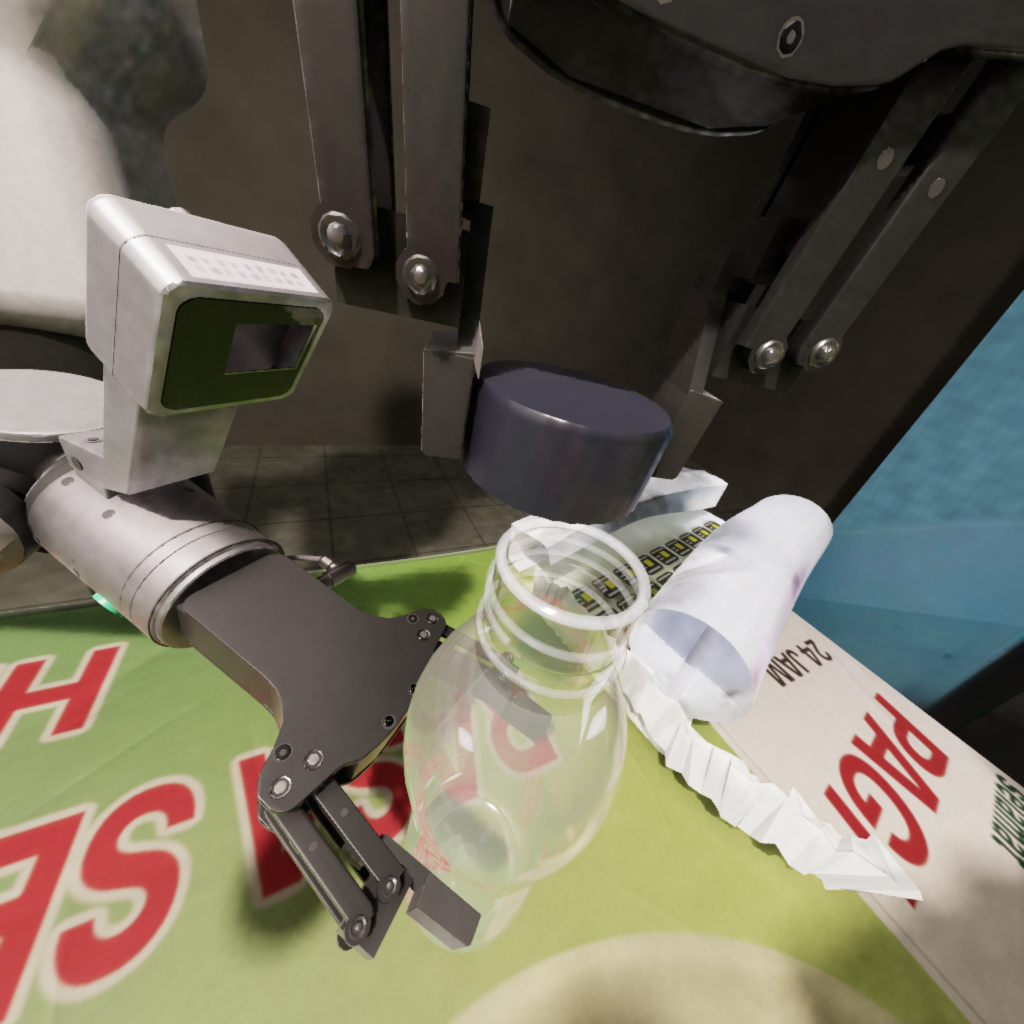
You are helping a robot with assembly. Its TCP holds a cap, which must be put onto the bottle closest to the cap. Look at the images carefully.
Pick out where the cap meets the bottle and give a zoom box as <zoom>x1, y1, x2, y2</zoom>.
<zoom>310, 360, 730, 780</zoom>
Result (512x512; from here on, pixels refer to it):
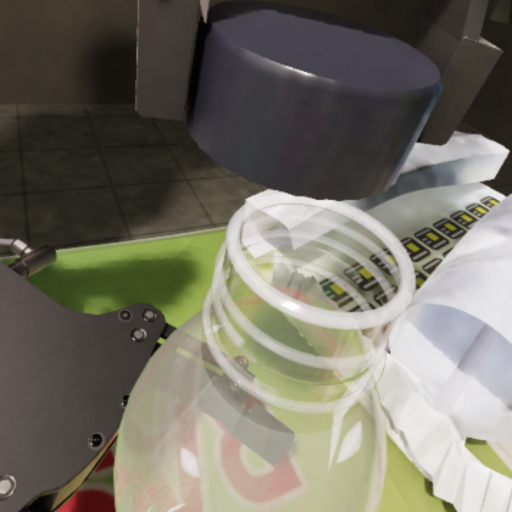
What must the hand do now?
Swing the cap's upper end 2 deg to the far side, pivoting on its lower end. Shift the cap 10.9 mm right and 12.3 mm to the near side. Then guide it straight on.
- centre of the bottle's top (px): [322, 243]
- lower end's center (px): [293, 132]
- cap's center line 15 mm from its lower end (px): [318, 54]
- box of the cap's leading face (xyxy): [185, 85, 400, 201]
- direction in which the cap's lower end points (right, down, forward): [-0.21, 0.80, 0.57]
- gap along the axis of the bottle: 13.0 mm
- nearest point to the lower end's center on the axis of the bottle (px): [345, 181]
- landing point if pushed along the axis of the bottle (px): [277, 190]
